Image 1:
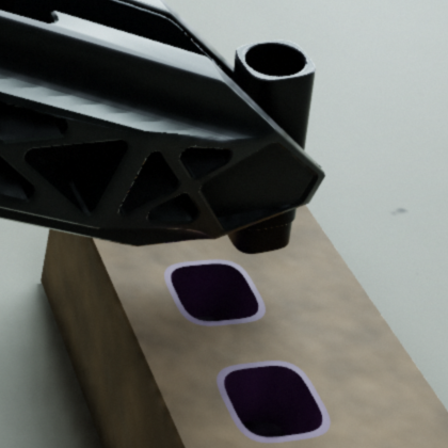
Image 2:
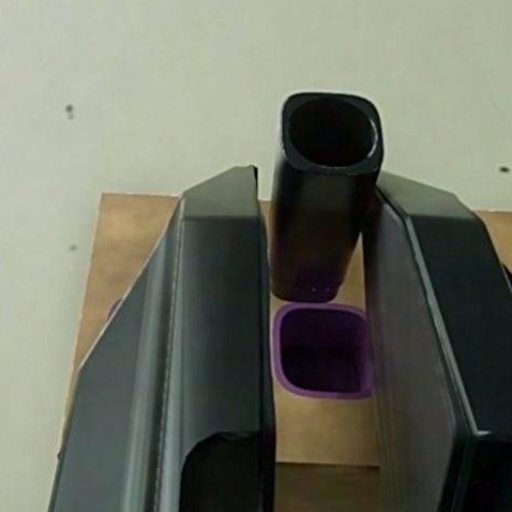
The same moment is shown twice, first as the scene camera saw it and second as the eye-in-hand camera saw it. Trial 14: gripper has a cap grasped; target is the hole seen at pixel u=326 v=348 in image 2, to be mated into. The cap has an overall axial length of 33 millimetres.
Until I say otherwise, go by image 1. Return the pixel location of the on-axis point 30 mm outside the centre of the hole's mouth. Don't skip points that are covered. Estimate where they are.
(253, 135)
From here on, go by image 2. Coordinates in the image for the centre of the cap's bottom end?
(302, 272)
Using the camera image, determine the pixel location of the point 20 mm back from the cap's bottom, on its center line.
(318, 196)
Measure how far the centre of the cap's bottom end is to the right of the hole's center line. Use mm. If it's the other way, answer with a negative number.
-5.4
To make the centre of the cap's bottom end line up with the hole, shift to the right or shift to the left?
right
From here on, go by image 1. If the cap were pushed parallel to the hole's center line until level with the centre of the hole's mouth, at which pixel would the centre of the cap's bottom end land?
(245, 272)
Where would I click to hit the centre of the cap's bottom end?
(255, 234)
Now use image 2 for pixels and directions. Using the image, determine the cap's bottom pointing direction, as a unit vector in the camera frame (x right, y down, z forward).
[-0.03, 0.56, 0.83]
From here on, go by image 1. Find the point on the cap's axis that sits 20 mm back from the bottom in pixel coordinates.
(267, 131)
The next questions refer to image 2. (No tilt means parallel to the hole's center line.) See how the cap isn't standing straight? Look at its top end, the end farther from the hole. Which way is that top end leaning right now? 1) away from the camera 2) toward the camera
2
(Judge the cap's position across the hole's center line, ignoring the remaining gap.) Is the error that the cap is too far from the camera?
Yes
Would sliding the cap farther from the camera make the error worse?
Yes
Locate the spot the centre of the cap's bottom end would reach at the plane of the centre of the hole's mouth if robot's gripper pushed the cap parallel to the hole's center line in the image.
(297, 302)
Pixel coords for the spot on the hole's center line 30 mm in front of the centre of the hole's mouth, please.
(360, 216)
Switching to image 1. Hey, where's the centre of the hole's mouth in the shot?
(214, 291)
